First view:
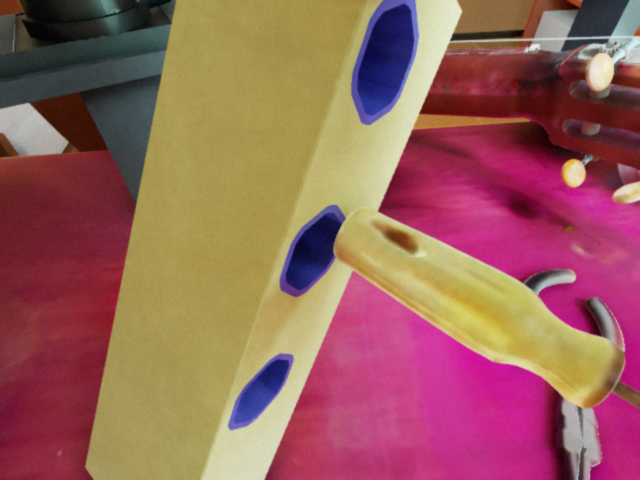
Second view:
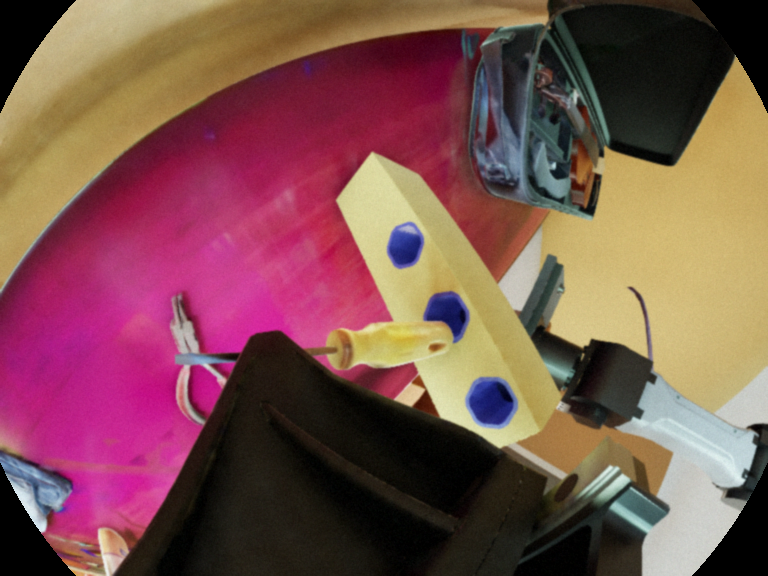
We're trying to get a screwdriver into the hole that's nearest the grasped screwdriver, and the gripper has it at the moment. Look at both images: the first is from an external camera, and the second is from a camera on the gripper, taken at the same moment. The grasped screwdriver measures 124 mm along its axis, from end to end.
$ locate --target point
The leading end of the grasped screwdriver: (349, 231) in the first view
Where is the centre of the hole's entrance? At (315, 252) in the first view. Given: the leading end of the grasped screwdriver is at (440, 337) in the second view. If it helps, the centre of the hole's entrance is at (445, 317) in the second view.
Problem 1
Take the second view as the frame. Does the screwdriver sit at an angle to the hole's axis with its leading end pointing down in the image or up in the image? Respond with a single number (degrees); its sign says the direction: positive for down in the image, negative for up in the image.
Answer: +1
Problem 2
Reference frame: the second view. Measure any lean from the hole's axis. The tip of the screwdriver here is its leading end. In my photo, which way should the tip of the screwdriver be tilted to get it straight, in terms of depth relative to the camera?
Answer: Away from the camera
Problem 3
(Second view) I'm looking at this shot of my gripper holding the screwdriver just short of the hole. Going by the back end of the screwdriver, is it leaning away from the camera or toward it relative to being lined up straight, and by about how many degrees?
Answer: Away from the camera, 2°
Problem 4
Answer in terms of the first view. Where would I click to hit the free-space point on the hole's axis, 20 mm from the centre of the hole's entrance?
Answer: (374, 287)
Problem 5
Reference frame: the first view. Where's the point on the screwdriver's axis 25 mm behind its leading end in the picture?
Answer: (427, 277)
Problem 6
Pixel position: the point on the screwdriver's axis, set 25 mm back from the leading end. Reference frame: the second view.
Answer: (410, 341)
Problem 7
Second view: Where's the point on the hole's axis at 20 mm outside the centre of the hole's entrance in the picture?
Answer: (423, 319)
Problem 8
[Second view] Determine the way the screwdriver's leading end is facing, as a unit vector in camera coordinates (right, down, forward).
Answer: [0.72, 0.05, 0.69]
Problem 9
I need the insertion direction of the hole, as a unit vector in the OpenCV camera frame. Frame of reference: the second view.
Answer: [0.69, 0.03, 0.72]
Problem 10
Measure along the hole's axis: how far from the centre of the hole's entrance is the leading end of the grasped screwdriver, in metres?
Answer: 0.0050 m
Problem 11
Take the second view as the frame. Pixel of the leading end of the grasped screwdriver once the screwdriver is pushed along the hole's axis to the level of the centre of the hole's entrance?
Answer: (445, 336)
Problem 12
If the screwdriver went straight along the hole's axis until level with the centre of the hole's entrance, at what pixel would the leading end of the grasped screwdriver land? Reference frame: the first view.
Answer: (335, 224)
